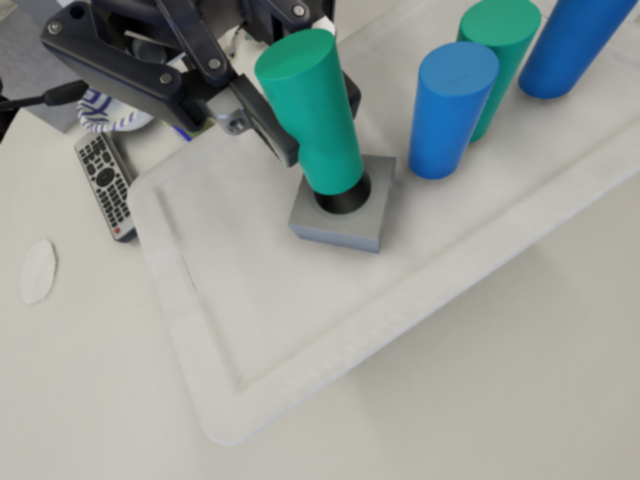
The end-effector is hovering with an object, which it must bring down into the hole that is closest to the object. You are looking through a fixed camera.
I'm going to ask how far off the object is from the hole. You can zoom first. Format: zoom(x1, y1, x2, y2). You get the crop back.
zoom(170, 0, 460, 290)
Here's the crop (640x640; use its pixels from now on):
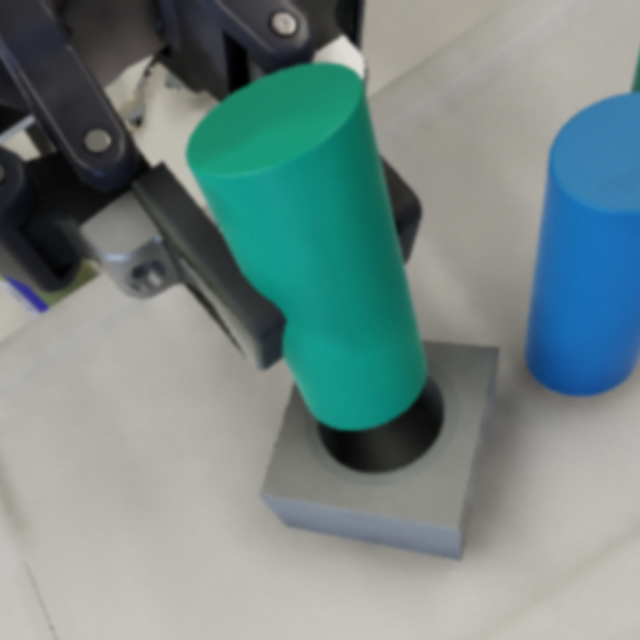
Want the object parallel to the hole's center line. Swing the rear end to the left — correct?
no
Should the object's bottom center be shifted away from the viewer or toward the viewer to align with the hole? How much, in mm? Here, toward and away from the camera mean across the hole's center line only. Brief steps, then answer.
Bottom at (365, 381), hole at (379, 414)
Gap along the axis ≈ 6.0 mm
Pushed straight in, it lands at (369, 395)
Its miss has a component of 21.7 px away from the viewer
Scale that way ≈ 3.57 px/mm
Offset = 21.7 / 3.57 = 6.1 mm
=> toward, 6.1 mm
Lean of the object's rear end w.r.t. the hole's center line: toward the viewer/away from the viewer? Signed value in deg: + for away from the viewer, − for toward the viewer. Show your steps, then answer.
Bottom at (365, 381)
50 mm back along its center line: (290, 173)
If it were straight, that would be at (312, 208)
The difference has a component of 47.6 px away from the viewer
At about 4.51 px/mm, that's 47.6 / 4.51 = 10.6 mm
Its rear end leans asin(10.6 / 50) = 12° that way, so its bottom points toward the viewer
=> 12
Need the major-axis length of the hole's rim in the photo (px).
129 px
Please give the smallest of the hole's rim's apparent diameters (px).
111 px
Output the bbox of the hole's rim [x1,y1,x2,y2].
[317, 359, 444, 472]
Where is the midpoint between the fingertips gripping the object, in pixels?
(339, 301)
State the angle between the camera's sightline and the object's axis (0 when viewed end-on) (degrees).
46°
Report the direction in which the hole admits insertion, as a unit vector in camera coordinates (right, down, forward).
[0.22, 0.31, 0.92]
